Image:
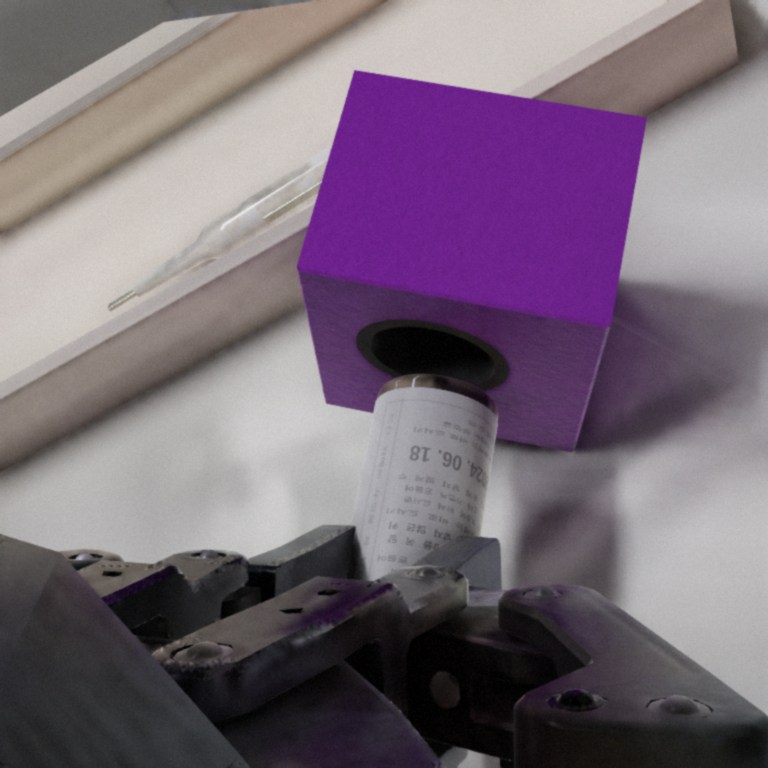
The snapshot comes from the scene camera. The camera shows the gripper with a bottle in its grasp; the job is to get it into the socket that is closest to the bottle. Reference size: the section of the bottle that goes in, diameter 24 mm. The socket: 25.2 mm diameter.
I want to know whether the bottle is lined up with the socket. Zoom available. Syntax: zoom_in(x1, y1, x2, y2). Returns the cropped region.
zoom_in(310, 250, 670, 610)
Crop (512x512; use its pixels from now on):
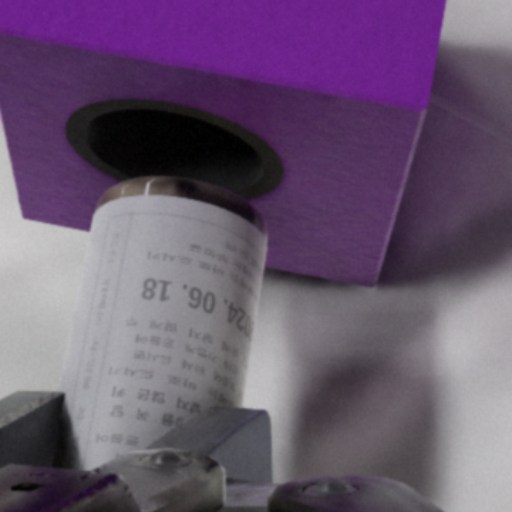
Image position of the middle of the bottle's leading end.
[183, 211]
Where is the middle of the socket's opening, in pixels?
[173, 153]
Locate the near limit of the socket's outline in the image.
[182, 114]
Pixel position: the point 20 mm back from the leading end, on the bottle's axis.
[159, 345]
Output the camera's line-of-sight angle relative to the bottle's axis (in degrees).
64.9
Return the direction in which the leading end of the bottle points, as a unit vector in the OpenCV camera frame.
[0.18, -0.89, 0.43]
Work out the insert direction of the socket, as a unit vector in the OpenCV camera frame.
[0.22, -0.89, 0.39]
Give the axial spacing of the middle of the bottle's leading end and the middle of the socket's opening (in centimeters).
0.76
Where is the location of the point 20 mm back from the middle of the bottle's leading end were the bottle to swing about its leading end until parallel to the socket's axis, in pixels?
[152, 346]
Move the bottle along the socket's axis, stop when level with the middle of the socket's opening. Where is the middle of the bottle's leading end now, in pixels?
[195, 161]
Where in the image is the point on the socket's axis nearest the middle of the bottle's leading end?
[161, 202]
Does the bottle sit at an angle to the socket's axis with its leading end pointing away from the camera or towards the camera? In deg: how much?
2.5° away
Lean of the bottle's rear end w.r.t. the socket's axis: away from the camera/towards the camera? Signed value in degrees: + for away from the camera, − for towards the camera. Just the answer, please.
-2.5
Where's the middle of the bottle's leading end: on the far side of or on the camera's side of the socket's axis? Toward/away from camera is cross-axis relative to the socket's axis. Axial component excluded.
far side
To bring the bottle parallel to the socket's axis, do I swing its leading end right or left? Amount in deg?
2.5° right
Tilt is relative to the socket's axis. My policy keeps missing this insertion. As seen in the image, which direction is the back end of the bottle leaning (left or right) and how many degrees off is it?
Right, 2.5 degrees
